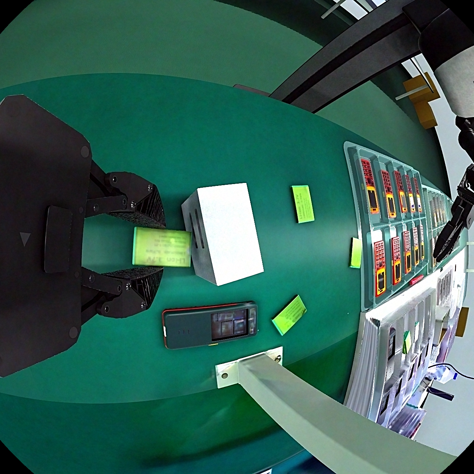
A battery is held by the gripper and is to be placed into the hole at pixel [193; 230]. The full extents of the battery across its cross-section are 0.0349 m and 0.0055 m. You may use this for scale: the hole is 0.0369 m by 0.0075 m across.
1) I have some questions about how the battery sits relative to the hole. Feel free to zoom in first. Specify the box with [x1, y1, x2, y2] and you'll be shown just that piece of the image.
[100, 180, 210, 290]
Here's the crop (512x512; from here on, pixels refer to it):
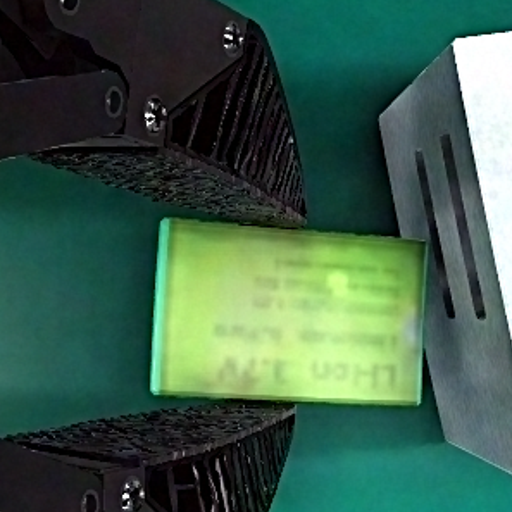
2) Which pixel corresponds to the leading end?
(422, 323)
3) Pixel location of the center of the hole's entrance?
(434, 233)
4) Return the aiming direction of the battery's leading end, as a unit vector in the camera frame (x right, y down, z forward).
[0.88, 0.08, 0.48]
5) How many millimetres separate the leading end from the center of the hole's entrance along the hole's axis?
6.8 mm
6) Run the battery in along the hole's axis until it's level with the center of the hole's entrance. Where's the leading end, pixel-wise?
(452, 316)
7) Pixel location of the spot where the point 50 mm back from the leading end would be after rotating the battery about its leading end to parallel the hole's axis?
(189, 376)
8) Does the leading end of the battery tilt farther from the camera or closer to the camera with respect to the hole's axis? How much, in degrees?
farther, 4°
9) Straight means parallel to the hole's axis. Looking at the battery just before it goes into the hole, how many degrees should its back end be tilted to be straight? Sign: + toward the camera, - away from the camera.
-4°
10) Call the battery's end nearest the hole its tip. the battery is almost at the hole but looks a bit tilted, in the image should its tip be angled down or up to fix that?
its tip should be angled up.
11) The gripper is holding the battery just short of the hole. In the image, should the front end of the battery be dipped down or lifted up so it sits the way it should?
up
